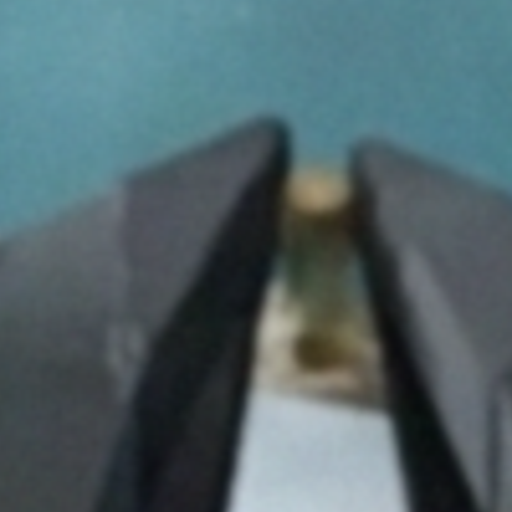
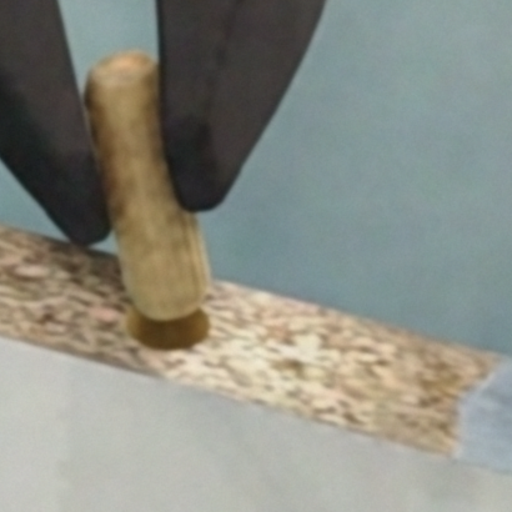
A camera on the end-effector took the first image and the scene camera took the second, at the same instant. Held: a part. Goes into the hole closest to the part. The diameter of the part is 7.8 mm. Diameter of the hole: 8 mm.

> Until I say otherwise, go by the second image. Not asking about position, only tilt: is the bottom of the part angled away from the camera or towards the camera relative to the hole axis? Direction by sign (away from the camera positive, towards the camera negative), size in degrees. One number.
-8.9

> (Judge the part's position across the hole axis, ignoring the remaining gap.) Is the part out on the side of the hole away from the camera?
No

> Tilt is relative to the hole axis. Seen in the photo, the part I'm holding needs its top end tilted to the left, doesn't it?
No

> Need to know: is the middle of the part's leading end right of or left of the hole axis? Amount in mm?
right, 0.2 mm

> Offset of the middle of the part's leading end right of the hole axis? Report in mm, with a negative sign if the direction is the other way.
0.2
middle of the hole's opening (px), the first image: (324, 347)
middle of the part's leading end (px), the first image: (315, 312)
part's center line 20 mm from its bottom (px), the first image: (319, 212)
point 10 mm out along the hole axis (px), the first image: (303, 291)
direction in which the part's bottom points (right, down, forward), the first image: [0.03, 0.63, 0.78]
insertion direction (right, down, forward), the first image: [0.27, 0.74, 0.62]
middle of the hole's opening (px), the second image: (167, 324)
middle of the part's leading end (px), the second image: (172, 302)
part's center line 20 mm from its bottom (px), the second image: (130, 114)
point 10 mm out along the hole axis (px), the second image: (175, 242)
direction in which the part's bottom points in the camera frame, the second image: [0.22, 0.84, 0.50]
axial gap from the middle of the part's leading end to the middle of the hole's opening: 4.2 mm
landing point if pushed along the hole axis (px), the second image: (169, 337)
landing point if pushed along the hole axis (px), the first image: (323, 335)

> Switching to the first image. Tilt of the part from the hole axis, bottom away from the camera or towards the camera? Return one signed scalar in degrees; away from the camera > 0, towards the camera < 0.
14.0

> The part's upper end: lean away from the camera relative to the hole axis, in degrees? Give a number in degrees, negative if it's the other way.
-14.0

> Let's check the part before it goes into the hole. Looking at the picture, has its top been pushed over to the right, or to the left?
Right
